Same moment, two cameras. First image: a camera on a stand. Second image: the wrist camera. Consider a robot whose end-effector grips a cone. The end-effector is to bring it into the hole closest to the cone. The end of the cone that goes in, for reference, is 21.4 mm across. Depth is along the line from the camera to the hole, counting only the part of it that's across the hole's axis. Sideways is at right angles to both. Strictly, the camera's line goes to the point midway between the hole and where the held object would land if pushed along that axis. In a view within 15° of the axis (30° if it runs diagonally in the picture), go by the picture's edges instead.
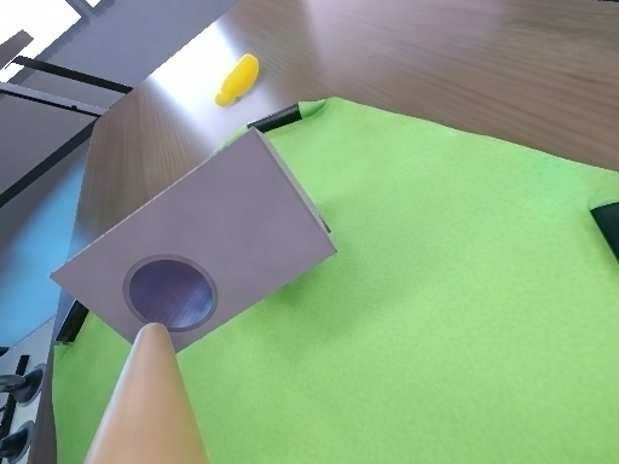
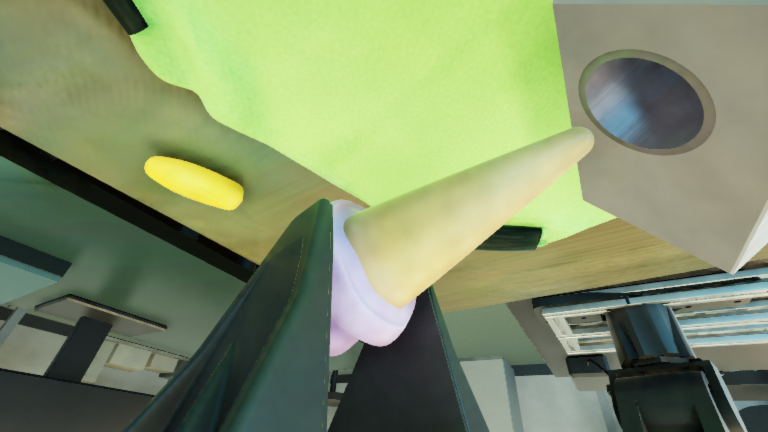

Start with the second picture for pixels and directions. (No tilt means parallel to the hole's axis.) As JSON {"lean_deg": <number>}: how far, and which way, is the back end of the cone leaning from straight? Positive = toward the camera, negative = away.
{"lean_deg": -21}
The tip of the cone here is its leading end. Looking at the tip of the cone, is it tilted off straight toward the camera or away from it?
Toward
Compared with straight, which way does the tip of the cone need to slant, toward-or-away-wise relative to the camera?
Away from the camera
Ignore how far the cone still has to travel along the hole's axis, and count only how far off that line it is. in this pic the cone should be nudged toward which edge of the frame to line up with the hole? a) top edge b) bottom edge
b
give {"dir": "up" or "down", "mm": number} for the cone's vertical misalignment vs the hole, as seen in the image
{"dir": "up", "mm": 2}
